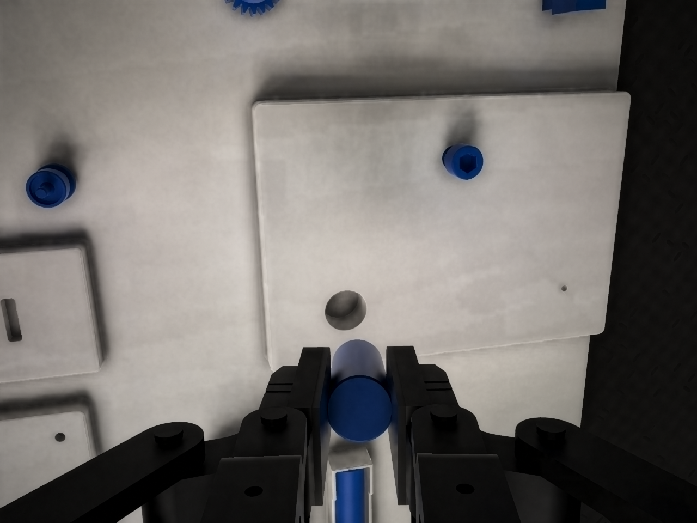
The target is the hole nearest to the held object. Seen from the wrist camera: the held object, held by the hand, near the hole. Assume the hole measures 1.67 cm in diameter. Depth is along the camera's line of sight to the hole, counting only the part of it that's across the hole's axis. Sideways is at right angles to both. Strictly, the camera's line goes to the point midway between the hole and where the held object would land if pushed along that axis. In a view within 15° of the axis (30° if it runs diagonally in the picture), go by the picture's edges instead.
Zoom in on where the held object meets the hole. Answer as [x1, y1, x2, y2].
[220, 230, 510, 520]
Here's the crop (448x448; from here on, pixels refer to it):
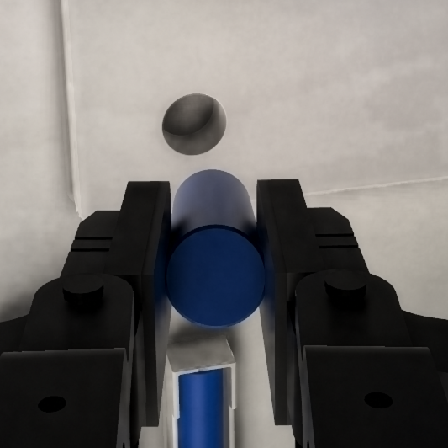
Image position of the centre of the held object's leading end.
(212, 207)
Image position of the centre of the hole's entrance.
(194, 124)
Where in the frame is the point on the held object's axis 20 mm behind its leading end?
(213, 231)
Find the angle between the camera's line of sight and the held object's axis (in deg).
12
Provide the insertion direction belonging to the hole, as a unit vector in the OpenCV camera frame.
[-0.22, -0.29, 0.93]
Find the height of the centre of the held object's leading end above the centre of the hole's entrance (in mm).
54.5
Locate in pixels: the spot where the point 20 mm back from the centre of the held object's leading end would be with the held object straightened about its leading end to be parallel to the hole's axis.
(237, 256)
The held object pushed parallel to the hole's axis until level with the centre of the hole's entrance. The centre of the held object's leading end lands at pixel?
(162, 112)
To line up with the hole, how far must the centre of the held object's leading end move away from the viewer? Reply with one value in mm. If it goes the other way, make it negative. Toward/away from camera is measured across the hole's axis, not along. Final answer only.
+7.4
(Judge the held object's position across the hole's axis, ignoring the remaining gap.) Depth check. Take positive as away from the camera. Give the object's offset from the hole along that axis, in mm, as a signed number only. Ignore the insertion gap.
-7.4
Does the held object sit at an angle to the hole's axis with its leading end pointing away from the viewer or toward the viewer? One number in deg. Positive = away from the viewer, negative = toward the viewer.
+19
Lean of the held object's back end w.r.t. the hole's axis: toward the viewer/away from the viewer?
Toward
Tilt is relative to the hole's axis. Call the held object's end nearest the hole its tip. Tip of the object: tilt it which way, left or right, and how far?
5° to the left
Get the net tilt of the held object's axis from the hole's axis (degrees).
19
